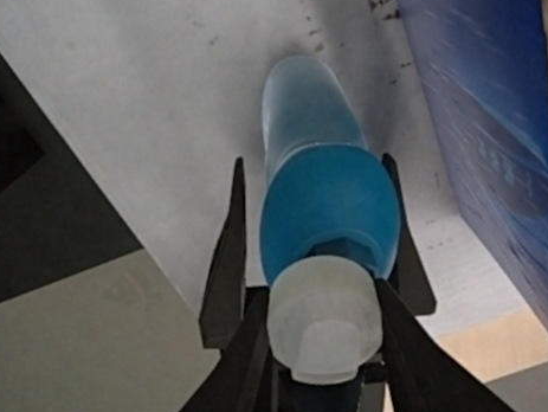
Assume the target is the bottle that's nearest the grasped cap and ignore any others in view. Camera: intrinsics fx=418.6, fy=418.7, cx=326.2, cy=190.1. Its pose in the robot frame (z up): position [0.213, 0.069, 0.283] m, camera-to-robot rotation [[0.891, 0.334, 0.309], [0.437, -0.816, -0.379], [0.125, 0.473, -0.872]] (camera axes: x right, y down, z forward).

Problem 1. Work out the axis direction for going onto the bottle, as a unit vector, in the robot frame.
[0.00, 0.00, -1.00]
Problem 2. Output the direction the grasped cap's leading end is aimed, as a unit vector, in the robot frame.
[0.05, 0.04, -1.00]
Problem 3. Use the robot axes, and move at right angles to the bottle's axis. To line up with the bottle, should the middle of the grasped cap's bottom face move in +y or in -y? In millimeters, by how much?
1 mm +y
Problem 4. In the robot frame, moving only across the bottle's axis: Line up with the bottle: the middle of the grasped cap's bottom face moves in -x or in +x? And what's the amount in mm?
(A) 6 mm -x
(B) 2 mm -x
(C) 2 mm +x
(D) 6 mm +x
D
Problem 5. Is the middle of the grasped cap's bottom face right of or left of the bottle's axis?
Left
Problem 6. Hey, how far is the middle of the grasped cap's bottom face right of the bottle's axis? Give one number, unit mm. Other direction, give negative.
-6
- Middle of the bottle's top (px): (342, 290)
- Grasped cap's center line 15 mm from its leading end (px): (326, 338)
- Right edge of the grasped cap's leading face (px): (375, 289)
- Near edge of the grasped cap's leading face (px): (314, 256)
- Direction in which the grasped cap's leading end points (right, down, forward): [-0.06, -0.49, 0.87]
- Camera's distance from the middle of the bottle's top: 13.4 cm
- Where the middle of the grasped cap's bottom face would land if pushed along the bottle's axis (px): (321, 288)
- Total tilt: 4°
